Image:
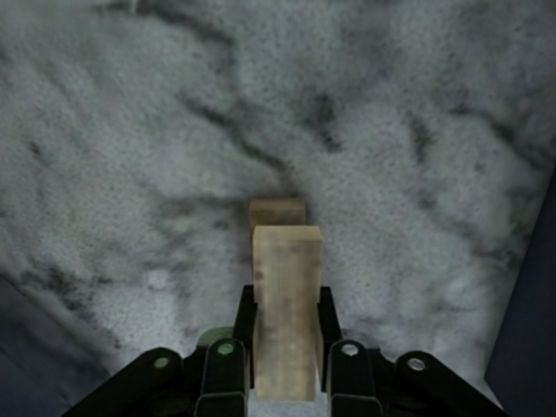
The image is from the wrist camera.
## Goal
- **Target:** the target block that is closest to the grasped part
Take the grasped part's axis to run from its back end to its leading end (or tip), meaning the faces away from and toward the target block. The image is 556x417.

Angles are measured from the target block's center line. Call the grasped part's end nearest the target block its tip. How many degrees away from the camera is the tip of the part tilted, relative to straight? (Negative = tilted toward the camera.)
4°
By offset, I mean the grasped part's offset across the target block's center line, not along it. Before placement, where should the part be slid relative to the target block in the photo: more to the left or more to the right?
It should be slid more to the left.
